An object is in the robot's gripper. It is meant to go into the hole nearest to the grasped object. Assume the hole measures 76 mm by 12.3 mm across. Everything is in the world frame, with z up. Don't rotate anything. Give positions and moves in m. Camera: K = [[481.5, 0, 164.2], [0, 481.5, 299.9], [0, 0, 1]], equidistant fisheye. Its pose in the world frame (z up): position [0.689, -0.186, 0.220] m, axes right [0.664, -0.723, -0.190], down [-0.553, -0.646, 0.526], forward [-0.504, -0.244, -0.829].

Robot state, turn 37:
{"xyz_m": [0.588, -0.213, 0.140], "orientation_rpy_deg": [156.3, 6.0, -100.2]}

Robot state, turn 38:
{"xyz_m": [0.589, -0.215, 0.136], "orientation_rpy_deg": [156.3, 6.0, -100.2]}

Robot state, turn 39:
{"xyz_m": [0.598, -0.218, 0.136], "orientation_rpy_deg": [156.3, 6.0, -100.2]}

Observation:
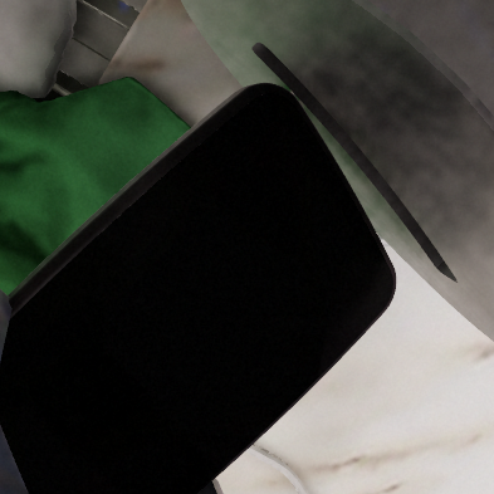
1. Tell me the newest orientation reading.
[156.3, 6.0, -100.2]
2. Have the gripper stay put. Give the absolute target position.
[0.598, -0.218, 0.136]
